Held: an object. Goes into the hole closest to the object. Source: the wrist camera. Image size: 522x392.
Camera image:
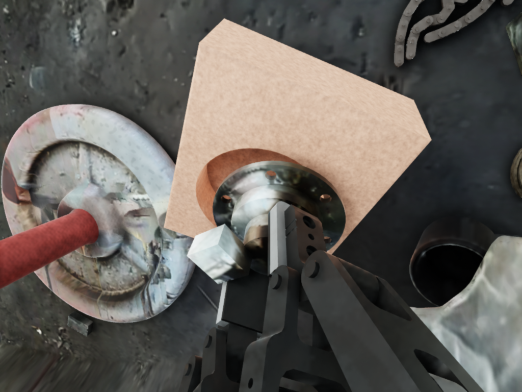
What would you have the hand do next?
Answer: Tilt the object's rear end 2° away from the camera, pivoting on its leading end. Move the object 12.0 mm left and 4.6 mm away from the camera. Then push it straight in.
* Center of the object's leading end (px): [278, 214]
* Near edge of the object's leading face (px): [291, 161]
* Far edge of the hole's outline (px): [251, 243]
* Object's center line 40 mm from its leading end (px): [267, 276]
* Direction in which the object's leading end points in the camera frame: [0.15, -0.63, 0.76]
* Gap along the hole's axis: 10.3 mm
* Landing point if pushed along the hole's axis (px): [280, 201]
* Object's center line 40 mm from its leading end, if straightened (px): [266, 278]
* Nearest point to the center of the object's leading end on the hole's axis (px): [255, 215]
